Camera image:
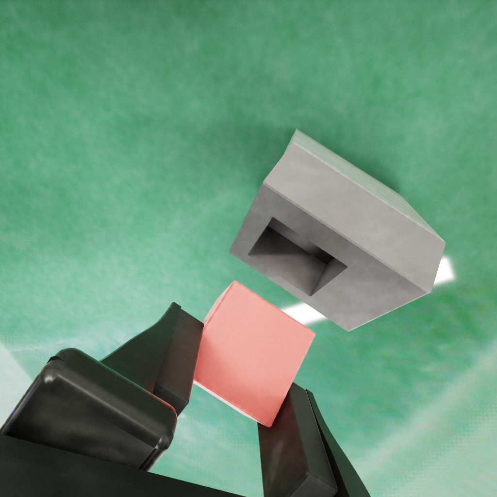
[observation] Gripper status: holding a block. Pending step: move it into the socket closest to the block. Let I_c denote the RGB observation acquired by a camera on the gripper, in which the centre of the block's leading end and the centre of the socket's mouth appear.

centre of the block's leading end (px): (262, 313)
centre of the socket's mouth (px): (292, 260)
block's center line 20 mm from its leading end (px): (236, 357)
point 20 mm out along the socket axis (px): (271, 295)
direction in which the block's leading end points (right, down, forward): [0.49, -0.78, 0.39]
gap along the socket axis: 29.1 mm
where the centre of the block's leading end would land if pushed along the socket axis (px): (293, 260)
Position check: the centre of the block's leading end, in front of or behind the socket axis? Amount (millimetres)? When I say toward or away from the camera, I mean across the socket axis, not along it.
0.3 mm behind
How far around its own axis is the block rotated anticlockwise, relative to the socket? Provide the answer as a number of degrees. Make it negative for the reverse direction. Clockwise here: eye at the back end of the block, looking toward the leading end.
-4
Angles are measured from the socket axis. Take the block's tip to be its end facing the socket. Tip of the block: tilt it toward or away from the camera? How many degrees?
Away, 8°
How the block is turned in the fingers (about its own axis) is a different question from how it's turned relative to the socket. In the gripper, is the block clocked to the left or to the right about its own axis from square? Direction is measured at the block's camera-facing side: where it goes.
left
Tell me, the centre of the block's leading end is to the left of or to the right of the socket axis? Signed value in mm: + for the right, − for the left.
+0.3
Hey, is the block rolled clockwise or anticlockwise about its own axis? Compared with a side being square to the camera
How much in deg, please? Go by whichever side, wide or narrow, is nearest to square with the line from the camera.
10° clockwise
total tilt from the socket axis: 8°
